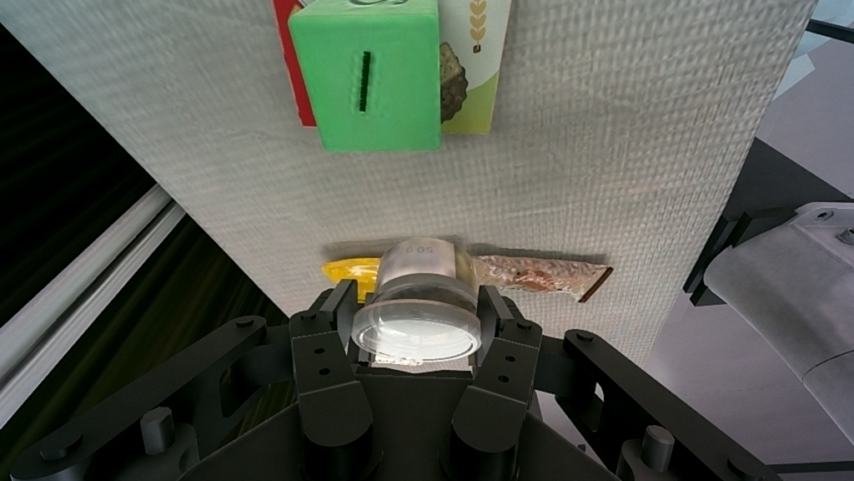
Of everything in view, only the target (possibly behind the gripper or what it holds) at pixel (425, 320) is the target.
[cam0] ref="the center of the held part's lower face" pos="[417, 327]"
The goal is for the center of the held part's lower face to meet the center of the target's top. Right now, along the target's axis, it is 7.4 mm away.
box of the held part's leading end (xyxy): [352, 298, 483, 348]
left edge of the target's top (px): [368, 319]
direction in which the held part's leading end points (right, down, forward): [0.04, -0.81, 0.59]
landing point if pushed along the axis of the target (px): [418, 314]
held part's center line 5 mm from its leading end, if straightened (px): [417, 337]
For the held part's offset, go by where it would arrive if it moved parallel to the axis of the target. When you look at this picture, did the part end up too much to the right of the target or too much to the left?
left
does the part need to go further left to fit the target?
no
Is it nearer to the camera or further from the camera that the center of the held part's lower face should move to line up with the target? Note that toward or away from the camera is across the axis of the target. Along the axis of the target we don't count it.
further
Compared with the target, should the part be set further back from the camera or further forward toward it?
Further back
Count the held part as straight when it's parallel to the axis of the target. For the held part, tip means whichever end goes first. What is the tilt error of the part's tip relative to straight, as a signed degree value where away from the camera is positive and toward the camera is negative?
-10°
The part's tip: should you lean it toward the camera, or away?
away
